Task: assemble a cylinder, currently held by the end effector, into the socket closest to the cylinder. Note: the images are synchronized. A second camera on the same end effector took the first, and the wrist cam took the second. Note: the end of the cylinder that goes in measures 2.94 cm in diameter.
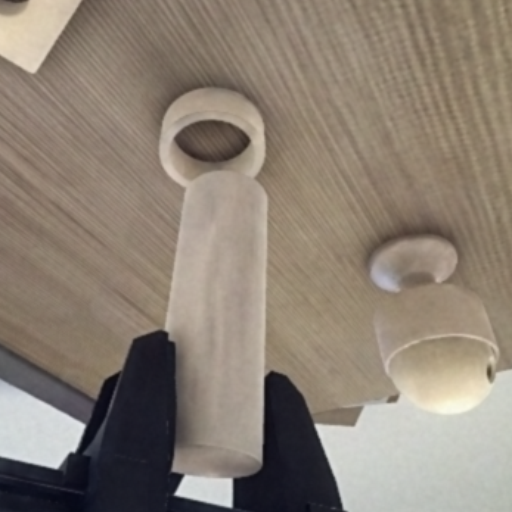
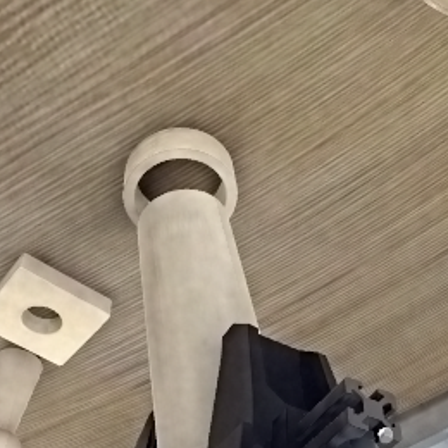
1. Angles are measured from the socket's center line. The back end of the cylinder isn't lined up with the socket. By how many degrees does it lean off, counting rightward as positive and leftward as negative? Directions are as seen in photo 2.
+5°

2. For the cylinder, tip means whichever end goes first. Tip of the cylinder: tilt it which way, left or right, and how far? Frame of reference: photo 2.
5° to the right

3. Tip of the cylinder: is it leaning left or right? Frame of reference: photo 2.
Left.

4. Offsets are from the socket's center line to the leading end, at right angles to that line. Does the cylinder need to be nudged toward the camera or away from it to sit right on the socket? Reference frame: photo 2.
Away from it

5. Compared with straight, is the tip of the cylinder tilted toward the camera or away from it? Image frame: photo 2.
The tip is tilted 3° toward the camera.

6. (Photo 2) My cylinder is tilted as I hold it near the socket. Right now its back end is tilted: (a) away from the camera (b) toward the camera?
a

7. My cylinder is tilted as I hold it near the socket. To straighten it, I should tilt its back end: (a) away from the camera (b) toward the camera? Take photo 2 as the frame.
b
